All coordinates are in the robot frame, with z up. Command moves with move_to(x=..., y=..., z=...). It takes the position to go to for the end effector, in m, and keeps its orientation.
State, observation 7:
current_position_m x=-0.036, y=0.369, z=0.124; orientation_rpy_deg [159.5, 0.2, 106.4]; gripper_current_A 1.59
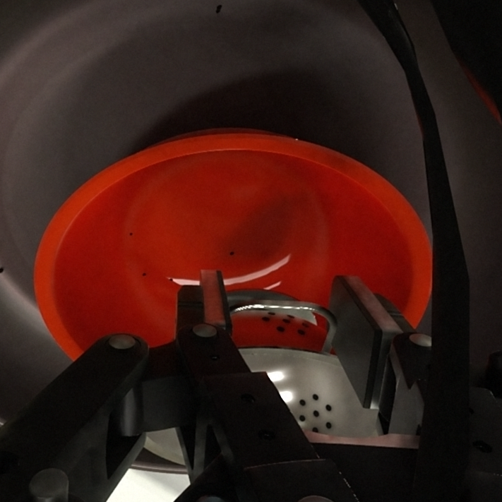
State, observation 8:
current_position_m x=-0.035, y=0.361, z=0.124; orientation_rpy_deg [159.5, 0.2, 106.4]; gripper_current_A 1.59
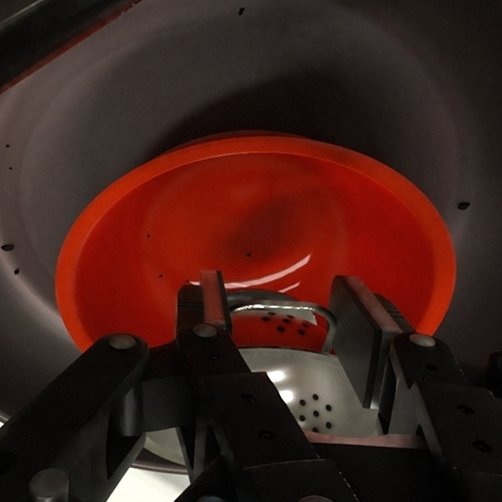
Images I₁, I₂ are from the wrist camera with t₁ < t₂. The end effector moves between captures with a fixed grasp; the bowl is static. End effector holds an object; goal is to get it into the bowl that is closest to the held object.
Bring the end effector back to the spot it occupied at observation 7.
move_to(x=-0.036, y=0.369, z=0.124)
